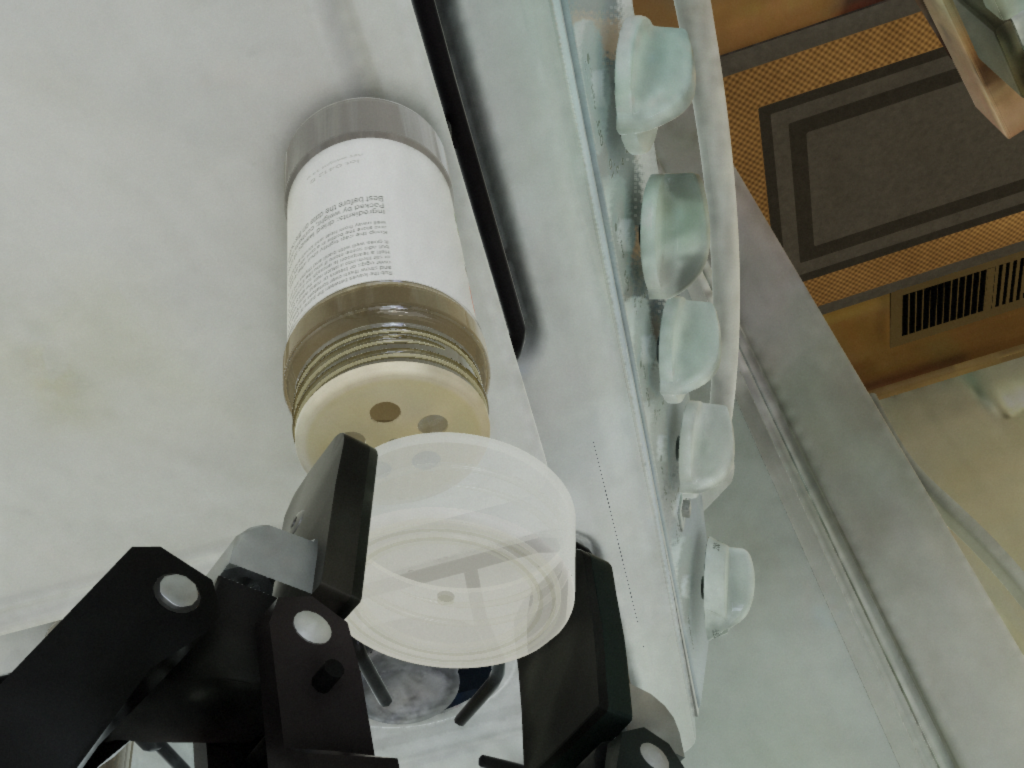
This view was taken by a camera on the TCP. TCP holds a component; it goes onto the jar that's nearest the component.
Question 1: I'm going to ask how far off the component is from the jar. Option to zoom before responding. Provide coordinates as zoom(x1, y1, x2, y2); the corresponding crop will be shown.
zoom(90, 110, 650, 670)
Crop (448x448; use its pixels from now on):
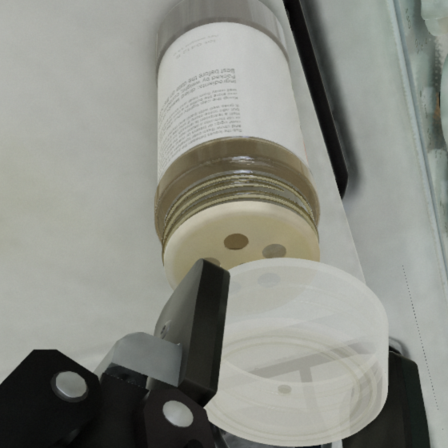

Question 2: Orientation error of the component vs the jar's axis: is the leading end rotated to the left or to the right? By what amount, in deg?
Right, 11.4°

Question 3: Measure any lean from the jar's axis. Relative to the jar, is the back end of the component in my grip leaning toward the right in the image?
No

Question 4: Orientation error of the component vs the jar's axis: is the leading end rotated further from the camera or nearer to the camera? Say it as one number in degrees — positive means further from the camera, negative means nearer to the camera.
1.0

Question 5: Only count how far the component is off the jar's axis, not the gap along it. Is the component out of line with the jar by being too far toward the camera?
Yes

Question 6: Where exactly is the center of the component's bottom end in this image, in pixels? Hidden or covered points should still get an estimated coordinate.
(291, 325)

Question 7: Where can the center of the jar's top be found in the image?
(243, 266)

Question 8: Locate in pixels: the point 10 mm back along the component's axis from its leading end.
(287, 360)

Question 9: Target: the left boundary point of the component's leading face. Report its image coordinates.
(196, 324)

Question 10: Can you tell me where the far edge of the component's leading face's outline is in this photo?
(297, 384)

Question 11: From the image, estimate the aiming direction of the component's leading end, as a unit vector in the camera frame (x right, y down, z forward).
[0.05, -0.67, 0.74]

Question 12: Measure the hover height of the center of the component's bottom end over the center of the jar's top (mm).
25.7 mm

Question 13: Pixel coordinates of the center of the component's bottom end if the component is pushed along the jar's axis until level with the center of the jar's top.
(280, 247)

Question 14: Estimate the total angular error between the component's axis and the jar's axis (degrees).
11.4°
